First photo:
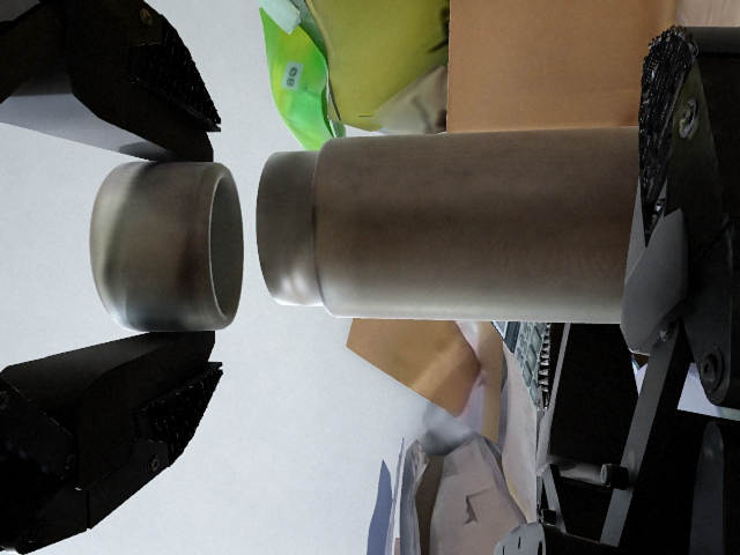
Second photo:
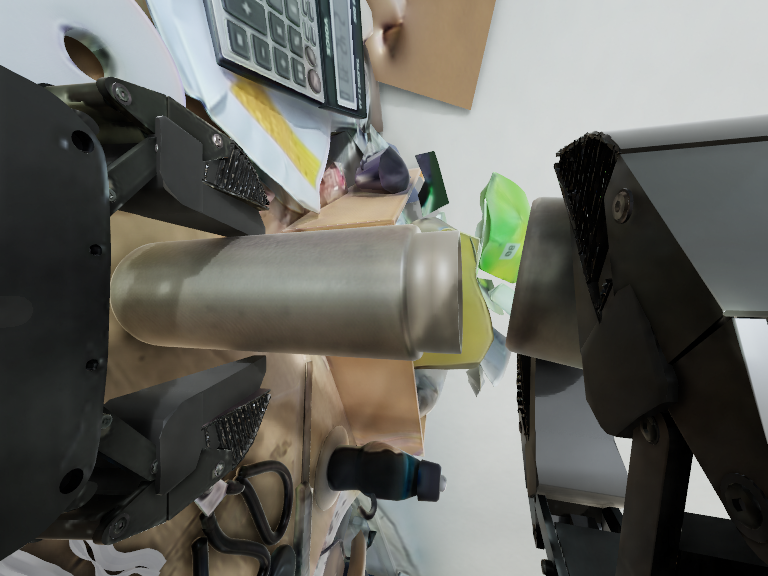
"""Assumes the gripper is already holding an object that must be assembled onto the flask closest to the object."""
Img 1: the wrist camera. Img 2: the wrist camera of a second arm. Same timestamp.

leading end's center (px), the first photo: (228, 247)
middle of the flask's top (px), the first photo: (284, 229)
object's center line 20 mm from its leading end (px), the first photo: (173, 246)
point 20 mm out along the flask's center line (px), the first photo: (231, 230)
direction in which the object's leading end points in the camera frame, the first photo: [1.00, 0.00, 0.09]
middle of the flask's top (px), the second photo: (460, 293)
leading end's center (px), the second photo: (518, 275)
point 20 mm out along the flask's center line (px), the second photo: (510, 292)
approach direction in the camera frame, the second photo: [-0.96, 0.02, 0.29]
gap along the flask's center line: 23 mm
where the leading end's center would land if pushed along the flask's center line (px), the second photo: (460, 276)
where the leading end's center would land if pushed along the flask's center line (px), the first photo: (288, 246)
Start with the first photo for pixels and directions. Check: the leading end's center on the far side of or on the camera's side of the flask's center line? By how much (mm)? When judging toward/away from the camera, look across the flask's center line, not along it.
4 mm to the far side
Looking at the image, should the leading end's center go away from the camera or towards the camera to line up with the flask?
towards
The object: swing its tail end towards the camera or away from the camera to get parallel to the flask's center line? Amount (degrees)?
13 degrees away
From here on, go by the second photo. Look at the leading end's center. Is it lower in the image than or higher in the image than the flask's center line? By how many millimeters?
7 mm higher
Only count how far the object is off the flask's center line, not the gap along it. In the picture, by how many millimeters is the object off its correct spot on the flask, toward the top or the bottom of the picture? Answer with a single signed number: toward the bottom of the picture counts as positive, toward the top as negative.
-7 mm
